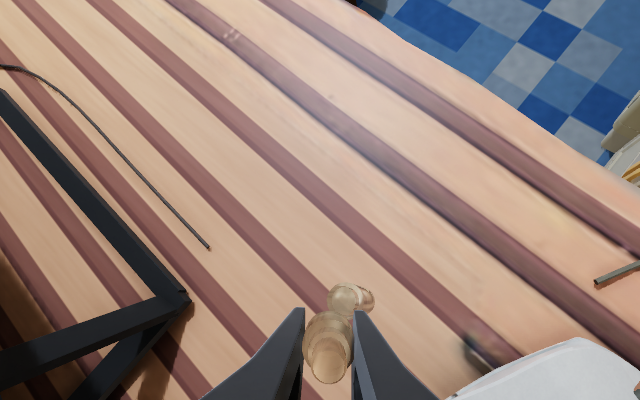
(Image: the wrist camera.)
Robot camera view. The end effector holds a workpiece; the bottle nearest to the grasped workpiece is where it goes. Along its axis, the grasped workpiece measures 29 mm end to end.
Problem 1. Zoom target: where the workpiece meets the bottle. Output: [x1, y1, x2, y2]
[240, 250, 390, 400]
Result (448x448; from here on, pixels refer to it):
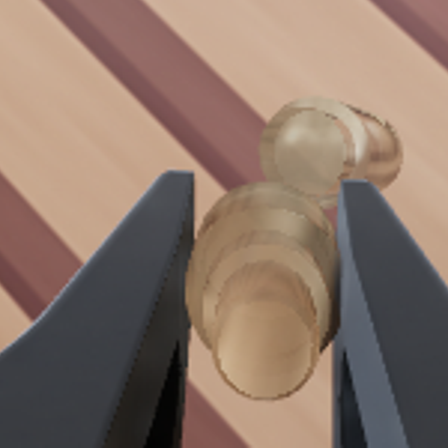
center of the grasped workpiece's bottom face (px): (266, 254)
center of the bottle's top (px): (301, 152)
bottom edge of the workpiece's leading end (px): (266, 330)
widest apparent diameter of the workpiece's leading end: 149 px
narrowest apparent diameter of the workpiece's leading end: 143 px
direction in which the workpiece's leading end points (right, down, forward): [0.03, 0.11, 0.99]
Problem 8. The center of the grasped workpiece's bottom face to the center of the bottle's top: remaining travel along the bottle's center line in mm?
Unclear from nearly end-on: roughly 21 to 36 mm. A side view would settle it.
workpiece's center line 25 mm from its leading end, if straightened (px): (204, 280)
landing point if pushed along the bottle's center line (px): (305, 238)
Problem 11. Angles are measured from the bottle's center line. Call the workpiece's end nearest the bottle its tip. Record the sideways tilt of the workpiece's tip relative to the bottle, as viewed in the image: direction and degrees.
Left, 11°
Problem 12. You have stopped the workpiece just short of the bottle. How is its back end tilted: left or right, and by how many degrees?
Right, 11°
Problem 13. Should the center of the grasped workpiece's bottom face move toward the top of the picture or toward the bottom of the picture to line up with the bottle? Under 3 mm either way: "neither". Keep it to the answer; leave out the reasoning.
up
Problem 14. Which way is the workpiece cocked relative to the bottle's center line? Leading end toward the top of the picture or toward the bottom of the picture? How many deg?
up, 8°
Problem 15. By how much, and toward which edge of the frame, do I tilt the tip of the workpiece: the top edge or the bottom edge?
8° toward the bottom edge
